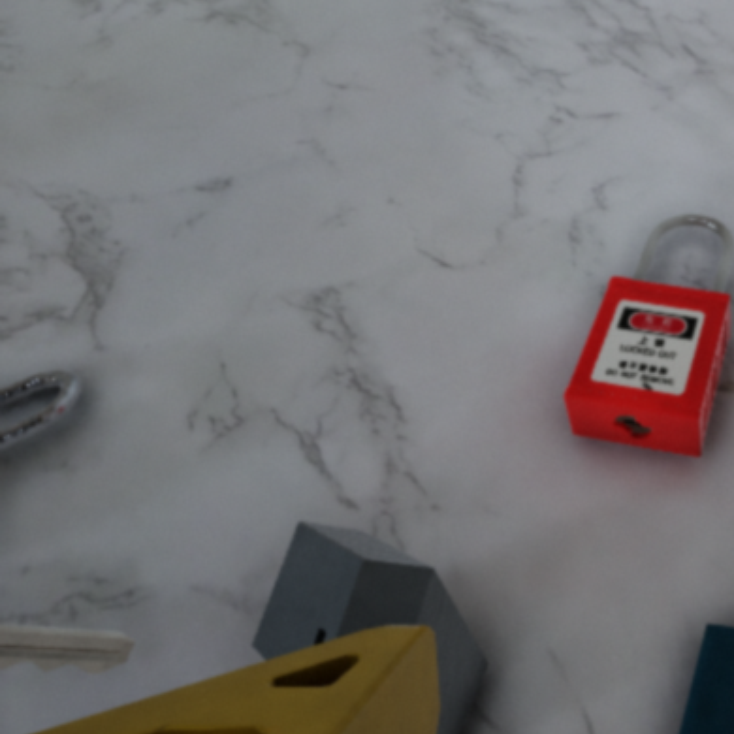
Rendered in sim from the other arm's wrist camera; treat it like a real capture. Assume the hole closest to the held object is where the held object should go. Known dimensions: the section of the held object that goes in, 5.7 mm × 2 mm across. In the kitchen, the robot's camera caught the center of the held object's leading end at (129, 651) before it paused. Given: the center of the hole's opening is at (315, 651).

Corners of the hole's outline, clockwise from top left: (319, 627), (326, 632), (310, 677), (304, 670)
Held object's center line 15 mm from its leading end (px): (13, 646)
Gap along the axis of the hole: 3.05 cm
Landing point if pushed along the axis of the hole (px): (322, 660)
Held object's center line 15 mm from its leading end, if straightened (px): (13, 646)
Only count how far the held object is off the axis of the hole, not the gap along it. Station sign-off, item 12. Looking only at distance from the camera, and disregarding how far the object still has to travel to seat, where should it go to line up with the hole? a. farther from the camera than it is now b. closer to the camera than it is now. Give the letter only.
a
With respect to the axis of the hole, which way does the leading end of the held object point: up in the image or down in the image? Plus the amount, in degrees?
0 deg
